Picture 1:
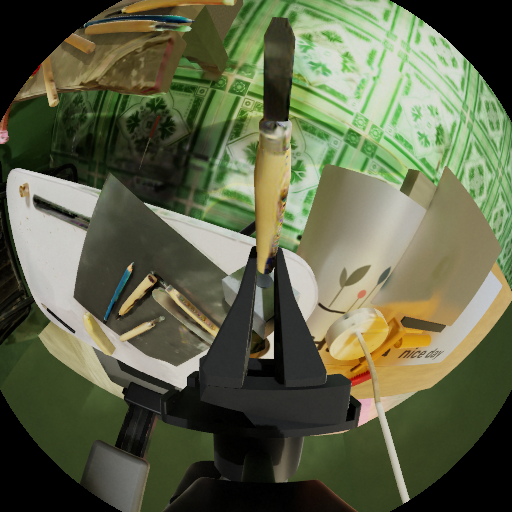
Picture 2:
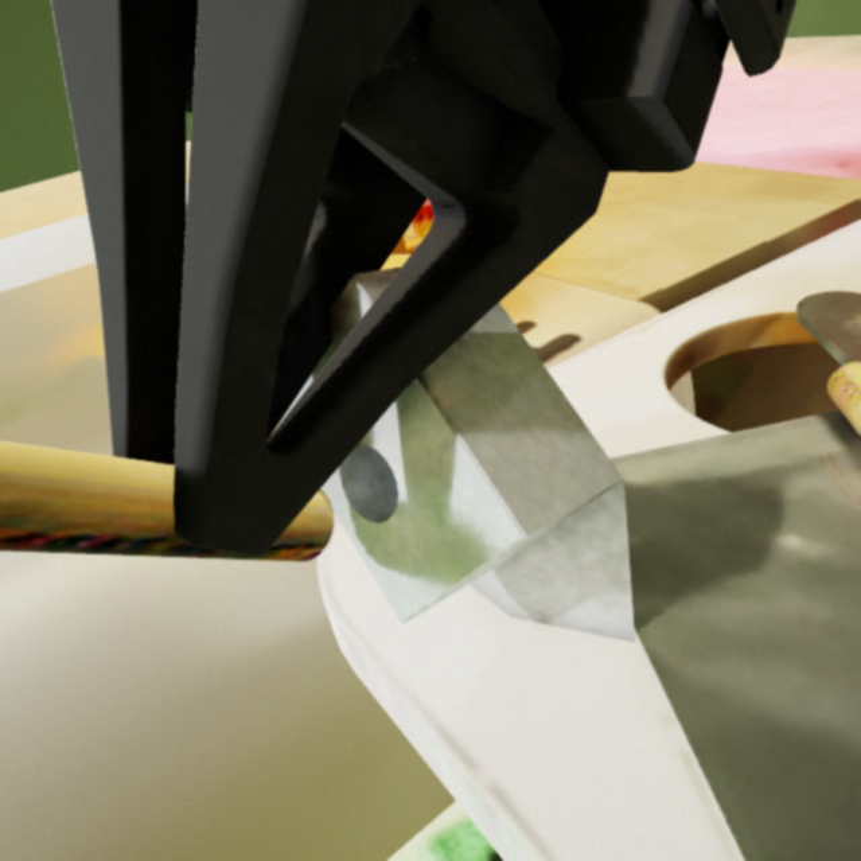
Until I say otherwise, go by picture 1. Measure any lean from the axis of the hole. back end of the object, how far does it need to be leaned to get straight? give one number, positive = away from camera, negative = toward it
+24°
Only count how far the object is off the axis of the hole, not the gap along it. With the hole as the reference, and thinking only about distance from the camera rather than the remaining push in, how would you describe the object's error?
Further from the camera than the target
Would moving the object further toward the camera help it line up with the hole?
Yes
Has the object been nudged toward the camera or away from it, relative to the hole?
Away from it
